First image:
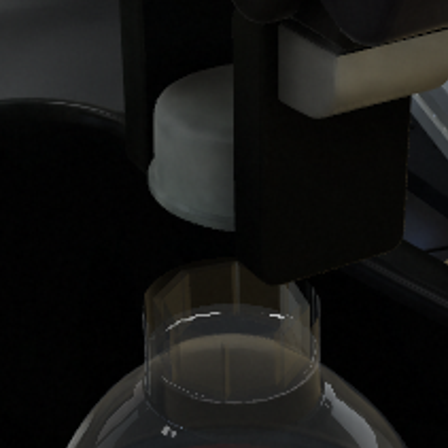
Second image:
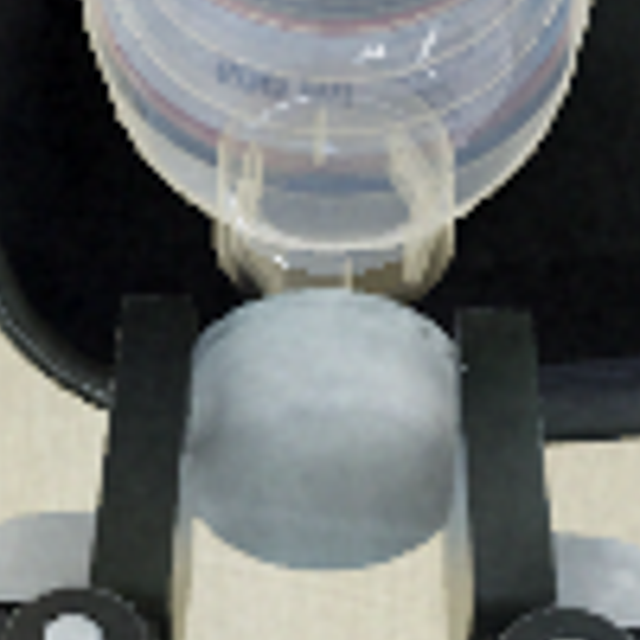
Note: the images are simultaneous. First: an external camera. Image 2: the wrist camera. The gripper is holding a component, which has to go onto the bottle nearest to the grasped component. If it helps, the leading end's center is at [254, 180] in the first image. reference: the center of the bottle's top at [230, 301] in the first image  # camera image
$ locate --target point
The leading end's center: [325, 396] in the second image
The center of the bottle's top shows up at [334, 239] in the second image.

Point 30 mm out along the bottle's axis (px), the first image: [224, 116]
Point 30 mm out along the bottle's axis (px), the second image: [333, 448]
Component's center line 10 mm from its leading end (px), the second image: [324, 472]
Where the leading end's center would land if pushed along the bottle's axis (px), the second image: [326, 267]
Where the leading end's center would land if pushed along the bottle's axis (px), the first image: [256, 296]
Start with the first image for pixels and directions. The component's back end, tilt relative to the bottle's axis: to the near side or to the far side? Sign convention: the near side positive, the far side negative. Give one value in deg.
0
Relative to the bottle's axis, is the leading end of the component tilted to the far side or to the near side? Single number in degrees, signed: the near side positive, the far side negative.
0
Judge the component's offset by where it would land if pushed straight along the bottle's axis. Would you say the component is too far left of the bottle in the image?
No
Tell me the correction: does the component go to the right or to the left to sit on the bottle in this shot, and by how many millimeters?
To the left, 4 millimeters
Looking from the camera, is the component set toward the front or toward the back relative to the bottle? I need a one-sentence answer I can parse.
It is set toward the back.
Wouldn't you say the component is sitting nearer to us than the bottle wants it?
No
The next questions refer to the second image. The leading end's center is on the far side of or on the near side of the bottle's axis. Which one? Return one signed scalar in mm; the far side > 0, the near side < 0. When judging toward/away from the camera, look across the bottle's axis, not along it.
4
